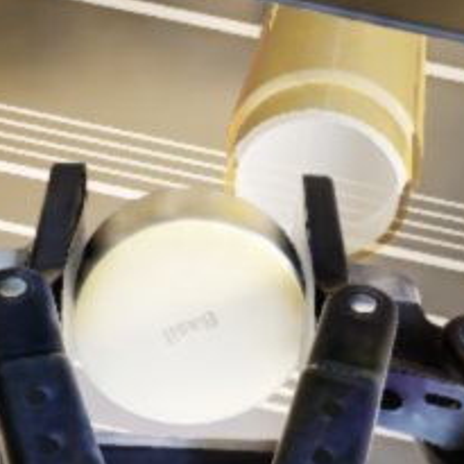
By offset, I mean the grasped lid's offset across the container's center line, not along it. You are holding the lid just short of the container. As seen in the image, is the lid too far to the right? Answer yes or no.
No
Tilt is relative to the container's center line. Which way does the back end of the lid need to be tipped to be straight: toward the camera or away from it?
The back end needs to be tipped away from the camera.
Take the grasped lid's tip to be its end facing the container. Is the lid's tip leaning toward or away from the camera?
It's leaning away from the camera.
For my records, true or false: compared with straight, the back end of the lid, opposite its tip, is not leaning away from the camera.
True
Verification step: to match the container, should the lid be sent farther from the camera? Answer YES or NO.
NO
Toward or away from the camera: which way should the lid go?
Toward the camera
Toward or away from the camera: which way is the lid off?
Away from the camera
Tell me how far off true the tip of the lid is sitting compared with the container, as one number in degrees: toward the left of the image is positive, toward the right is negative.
10°
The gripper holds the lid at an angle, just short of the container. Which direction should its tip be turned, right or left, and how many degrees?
Right, 10 degrees
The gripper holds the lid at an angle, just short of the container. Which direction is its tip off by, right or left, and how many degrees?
Left, 10 degrees
